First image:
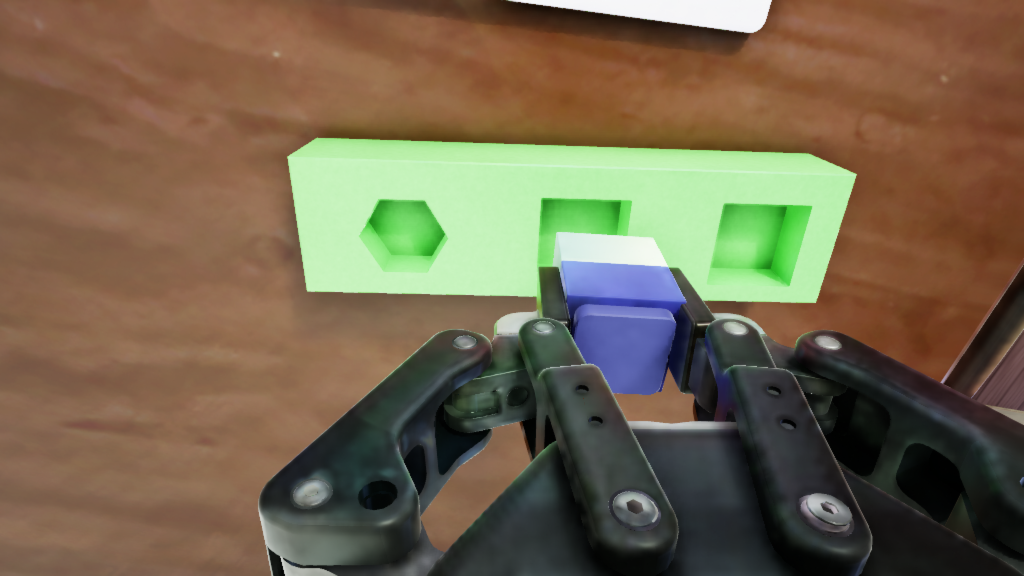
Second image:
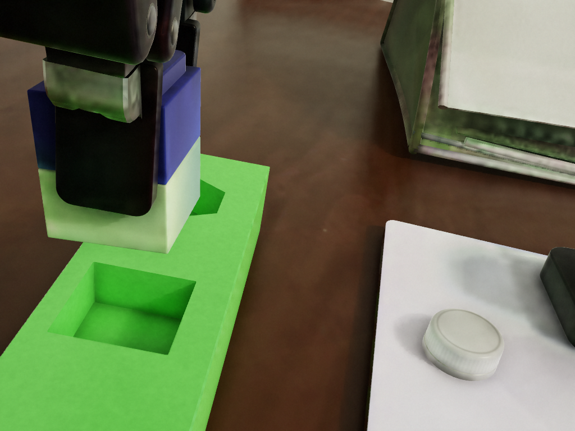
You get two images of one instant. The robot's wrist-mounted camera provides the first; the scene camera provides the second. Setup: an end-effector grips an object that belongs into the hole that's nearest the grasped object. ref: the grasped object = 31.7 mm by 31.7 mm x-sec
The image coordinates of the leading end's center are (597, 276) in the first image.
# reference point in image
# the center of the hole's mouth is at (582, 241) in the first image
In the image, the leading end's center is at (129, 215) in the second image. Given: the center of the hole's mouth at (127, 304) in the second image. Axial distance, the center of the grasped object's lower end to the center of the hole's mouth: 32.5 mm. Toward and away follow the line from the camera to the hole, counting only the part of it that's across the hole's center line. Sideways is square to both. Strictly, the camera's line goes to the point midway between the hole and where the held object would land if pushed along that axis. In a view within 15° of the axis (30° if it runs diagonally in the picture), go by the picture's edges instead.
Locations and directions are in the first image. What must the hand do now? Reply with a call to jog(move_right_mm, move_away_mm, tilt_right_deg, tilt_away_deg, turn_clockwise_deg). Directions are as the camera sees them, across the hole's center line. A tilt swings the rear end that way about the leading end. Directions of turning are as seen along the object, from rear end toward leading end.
jog(-0.7, -0.2, 3, -4, -2)
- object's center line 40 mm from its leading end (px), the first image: (617, 348)
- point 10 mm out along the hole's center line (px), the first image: (586, 251)
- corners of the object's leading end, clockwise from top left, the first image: (556, 231), (653, 237), (635, 318), (546, 313)
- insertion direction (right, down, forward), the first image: [-0.02, -0.44, 0.90]
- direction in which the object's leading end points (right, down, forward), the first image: [0.00, -0.51, 0.86]
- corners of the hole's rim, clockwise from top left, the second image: (93, 261), (196, 281), (167, 355), (46, 331)
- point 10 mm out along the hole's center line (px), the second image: (128, 278)
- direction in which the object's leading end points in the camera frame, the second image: [-0.08, 0.86, 0.50]
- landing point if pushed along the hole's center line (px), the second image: (127, 306)
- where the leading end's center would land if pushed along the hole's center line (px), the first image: (584, 241)
